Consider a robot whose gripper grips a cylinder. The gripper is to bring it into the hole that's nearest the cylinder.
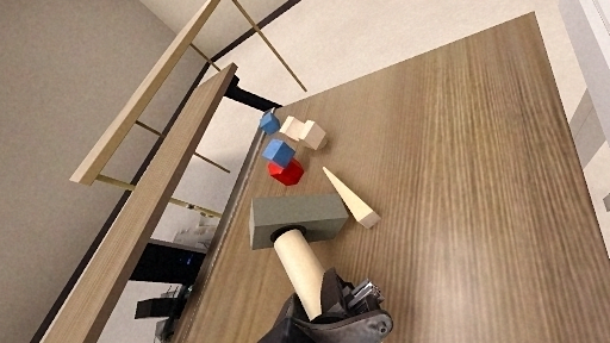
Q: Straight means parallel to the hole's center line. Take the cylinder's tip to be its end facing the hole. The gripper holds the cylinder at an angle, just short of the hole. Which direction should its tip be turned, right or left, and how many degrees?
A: Right, 16 degrees
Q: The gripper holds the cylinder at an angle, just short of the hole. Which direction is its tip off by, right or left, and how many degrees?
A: Left, 16 degrees
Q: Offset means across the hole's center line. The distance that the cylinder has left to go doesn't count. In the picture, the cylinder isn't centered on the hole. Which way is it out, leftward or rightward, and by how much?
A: Leftward, 2.1 mm
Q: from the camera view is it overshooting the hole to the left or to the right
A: to the left
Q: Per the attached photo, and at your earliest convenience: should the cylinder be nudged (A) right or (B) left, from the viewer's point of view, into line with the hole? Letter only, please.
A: A
